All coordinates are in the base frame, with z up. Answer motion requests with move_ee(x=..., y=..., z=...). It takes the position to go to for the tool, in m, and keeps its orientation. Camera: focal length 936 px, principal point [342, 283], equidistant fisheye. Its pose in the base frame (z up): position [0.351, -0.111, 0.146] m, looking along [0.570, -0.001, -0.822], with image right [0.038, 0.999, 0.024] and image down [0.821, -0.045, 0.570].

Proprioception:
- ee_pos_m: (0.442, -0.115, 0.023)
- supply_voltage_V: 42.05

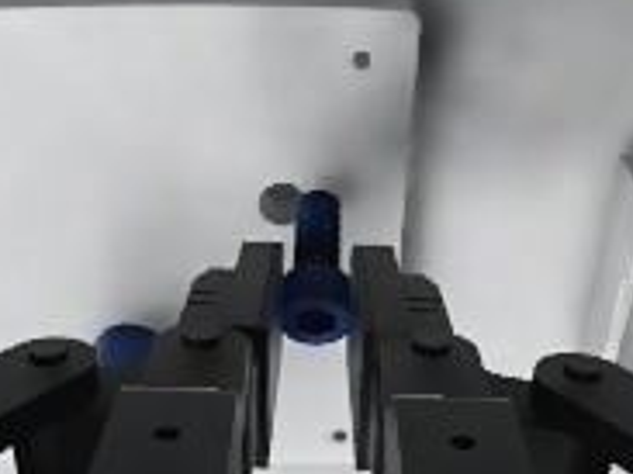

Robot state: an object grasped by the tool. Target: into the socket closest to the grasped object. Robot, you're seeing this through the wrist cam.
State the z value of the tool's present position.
0.023 m

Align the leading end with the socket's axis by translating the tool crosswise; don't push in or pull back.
move_ee(x=0.443, y=-0.122, z=0.023)

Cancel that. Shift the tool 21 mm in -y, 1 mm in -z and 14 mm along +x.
move_ee(x=0.456, y=-0.136, z=0.022)
